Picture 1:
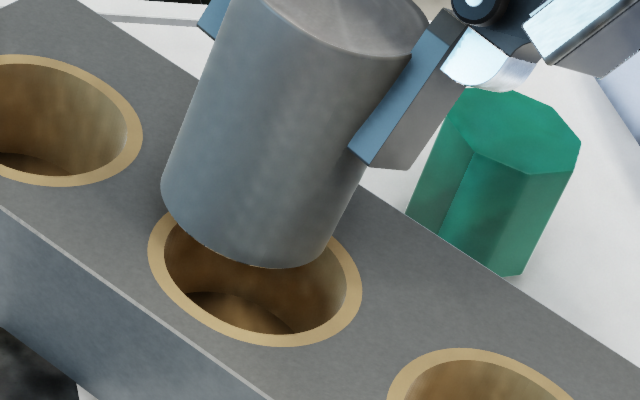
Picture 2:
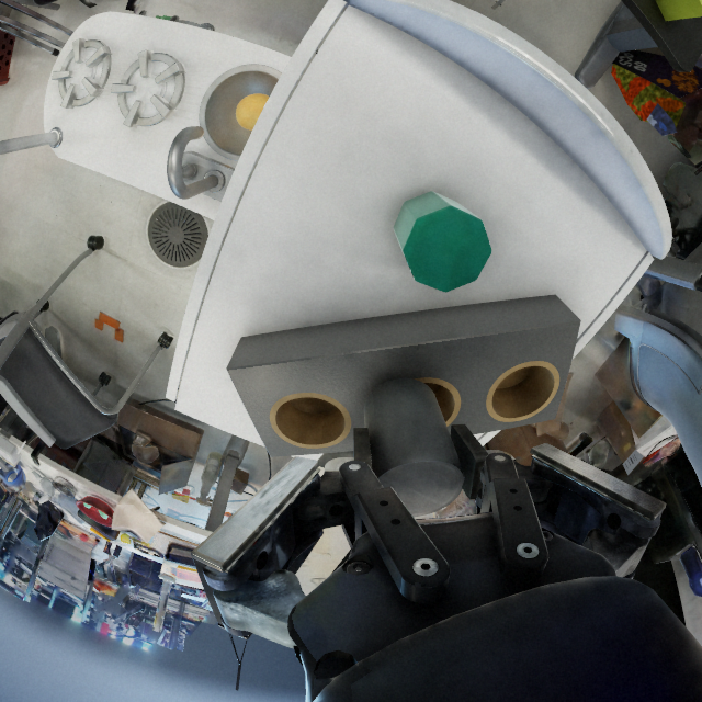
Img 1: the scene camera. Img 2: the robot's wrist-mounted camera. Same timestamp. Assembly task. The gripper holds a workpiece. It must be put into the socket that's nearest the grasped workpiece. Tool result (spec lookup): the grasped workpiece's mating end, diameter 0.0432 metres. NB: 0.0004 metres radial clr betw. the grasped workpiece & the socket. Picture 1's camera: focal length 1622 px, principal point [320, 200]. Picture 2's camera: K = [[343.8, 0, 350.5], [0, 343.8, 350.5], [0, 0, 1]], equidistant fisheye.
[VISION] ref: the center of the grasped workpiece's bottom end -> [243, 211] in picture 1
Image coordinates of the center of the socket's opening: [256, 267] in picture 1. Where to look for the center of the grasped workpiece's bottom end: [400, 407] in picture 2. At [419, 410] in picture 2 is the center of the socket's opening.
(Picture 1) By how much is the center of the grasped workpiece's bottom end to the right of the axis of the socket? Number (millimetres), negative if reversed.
-7.2

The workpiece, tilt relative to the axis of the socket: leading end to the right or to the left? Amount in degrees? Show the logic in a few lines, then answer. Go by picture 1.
Leading end at [243, 211]
50 mm back along its center line: [320, 42]
If it were straight, that would be at [301, 44]
The difference has a component of 17.7 px to the right
At about 4.49 px/mm, that's 17.7 / 4.49 = 3.9 mm
Its back end leans asin(3.9 / 50) = 4° that way, so its leading end points to the left
Answer: Left, 4 deg

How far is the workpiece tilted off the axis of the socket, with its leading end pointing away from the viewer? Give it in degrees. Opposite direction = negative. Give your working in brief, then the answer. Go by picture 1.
If it were straight, the workpiece would be seen about 52° from end-on
It's seen about 56° from end-on
Its back end leans 56 - 52 = 4° away from the viewer, so its leading end points toward the viewer
Answer: -4

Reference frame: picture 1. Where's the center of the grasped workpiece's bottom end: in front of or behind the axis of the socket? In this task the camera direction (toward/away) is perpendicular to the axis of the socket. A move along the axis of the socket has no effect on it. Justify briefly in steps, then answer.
Picture 1: leading end at [243, 211], socket at [256, 267]
Picture 2: leading end at [400, 407], socket at [419, 410]
Let g be the gap along the axis, d the offset away from picture 1's camera, and s the offset to the right in picture 1
s ≈ -7.2 mm
In picture 1 it looks 11.6 mm out along the axis: 0.76 g + 0.64 d + 0.01 s = 11.6
In picture 2 it looks -3.6 mm out along the axis: 0.72 g - 0.66 d - 0.21 s = -3.6
Solving: g = 4.6 mm, d = 12.8 mm
Answer: Behind
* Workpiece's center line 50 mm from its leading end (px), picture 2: [413, 472]
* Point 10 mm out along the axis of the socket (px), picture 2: [421, 422]
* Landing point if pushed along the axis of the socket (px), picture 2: [399, 402]
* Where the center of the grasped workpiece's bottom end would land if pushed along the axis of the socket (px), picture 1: [238, 225]

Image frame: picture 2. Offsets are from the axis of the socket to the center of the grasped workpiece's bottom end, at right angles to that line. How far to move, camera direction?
9.6 mm away from the camera.

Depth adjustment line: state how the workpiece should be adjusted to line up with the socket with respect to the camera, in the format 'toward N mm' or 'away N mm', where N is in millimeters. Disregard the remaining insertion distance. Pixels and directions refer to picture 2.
away 9.6 mm
